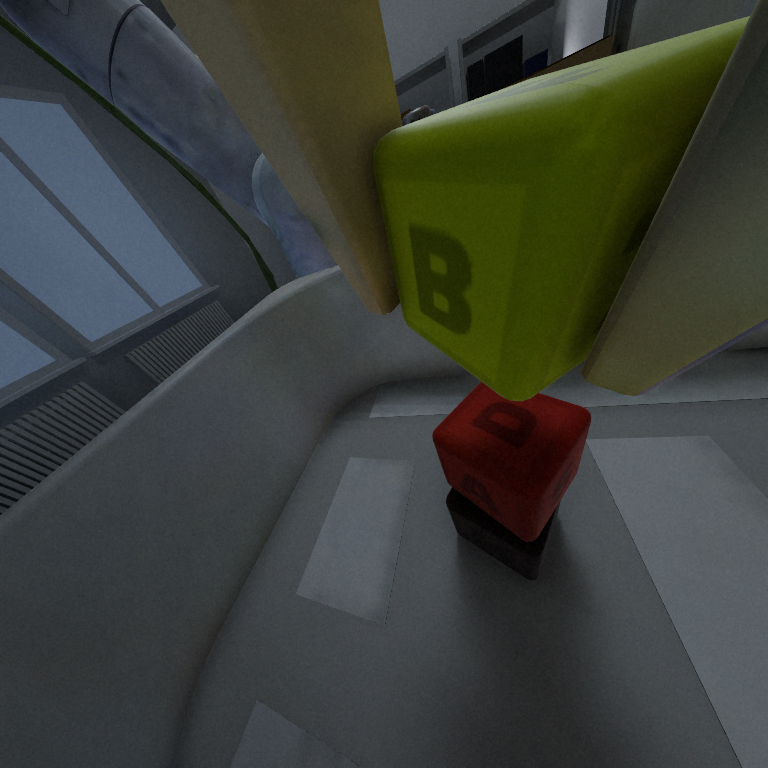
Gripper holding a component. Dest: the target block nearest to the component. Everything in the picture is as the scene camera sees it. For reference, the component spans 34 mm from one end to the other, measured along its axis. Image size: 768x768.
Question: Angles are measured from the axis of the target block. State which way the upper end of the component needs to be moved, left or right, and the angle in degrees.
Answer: Left, 8.3 degrees
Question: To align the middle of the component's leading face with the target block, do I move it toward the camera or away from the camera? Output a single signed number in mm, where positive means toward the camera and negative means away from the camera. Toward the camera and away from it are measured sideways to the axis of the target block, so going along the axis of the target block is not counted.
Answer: -0.8
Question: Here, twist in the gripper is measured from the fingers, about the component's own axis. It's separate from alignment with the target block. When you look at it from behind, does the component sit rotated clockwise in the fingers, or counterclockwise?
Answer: clockwise
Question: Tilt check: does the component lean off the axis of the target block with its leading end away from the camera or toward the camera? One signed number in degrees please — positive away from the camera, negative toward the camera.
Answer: 7.0
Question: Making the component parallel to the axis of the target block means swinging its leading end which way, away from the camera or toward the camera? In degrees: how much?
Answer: Toward, 7.0°
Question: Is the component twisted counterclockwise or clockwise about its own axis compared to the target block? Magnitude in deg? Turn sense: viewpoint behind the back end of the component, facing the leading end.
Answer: Clockwise, 13.1°
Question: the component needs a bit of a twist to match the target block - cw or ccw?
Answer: ccw
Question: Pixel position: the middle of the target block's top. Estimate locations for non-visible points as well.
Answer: [504, 420]
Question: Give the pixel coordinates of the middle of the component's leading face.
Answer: [507, 324]
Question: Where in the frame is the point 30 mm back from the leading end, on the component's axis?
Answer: [539, 132]
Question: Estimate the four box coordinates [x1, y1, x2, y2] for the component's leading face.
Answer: [404, 272, 645, 412]
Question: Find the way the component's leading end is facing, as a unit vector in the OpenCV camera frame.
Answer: [0.23, 0.65, 0.73]
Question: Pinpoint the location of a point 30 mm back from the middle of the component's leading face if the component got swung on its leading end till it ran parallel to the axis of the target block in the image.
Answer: [502, 142]
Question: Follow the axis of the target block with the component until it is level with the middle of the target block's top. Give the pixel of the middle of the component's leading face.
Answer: [510, 422]
